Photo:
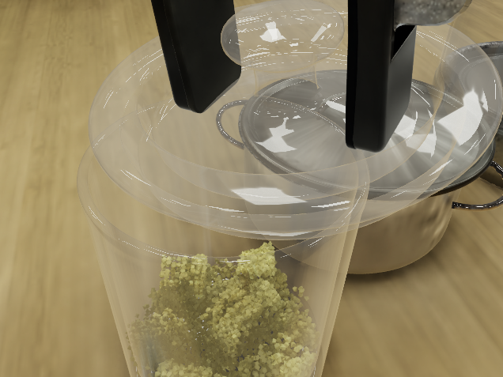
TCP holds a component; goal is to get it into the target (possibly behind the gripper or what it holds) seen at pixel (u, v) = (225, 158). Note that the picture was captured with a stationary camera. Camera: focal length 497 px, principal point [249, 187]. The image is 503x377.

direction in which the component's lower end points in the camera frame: [0.12, 0.74, 0.66]
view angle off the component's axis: 54.7 degrees
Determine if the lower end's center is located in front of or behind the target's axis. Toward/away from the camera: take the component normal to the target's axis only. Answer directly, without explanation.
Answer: in front
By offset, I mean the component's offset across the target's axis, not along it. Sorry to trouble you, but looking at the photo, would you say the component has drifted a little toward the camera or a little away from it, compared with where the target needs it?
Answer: toward
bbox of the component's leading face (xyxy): [140, 59, 449, 244]
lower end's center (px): [289, 131]
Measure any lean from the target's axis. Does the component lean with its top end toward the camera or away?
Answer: toward
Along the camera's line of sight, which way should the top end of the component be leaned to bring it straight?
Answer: Away from the camera
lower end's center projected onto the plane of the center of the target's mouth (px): [284, 195]
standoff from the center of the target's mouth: 20.8 mm
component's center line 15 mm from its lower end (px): [285, 77]
